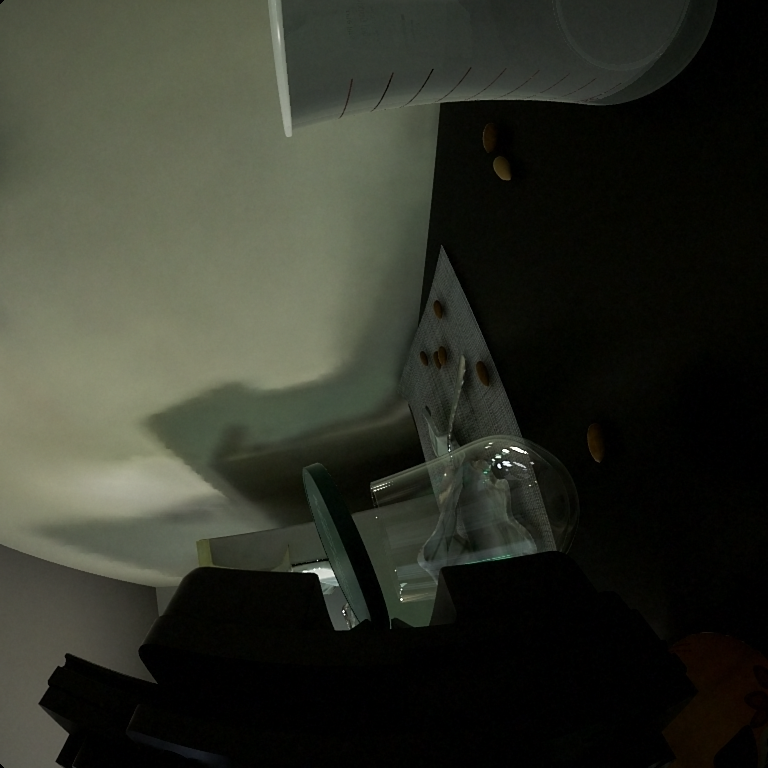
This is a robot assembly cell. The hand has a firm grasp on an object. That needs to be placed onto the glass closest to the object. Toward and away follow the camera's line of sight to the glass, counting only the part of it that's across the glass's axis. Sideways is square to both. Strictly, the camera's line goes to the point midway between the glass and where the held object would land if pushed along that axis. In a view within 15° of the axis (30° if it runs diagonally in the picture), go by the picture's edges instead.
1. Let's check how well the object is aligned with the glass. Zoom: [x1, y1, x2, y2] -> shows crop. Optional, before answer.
[220, 350, 520, 650]
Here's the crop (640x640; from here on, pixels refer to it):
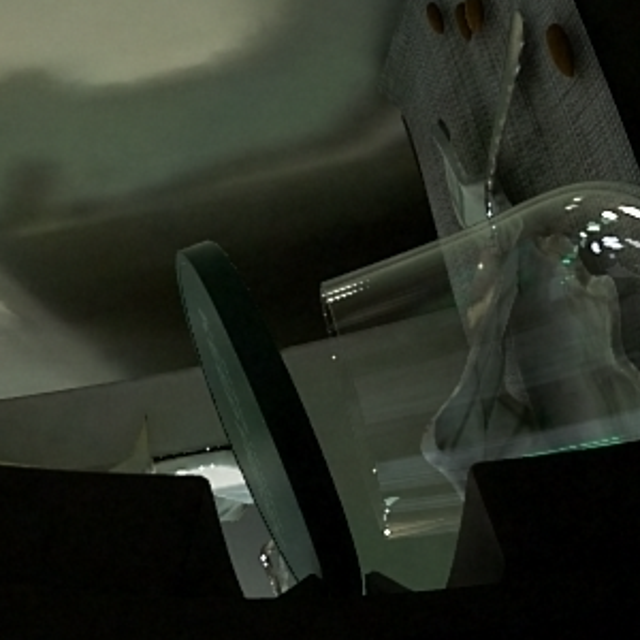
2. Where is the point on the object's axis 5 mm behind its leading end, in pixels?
(252, 435)
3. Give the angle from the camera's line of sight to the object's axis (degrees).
82
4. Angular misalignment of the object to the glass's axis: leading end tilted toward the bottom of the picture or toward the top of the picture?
Up
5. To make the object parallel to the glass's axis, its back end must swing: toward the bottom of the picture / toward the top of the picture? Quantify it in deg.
9° up
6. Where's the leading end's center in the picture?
(273, 427)
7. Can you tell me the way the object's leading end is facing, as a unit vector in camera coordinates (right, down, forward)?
[0.90, -0.25, 0.37]
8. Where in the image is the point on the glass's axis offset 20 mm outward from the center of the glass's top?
(274, 429)
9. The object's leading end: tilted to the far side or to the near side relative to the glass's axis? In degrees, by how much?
11° to the far side
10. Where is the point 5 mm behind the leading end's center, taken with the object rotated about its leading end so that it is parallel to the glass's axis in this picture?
(251, 432)
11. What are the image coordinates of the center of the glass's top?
(351, 412)
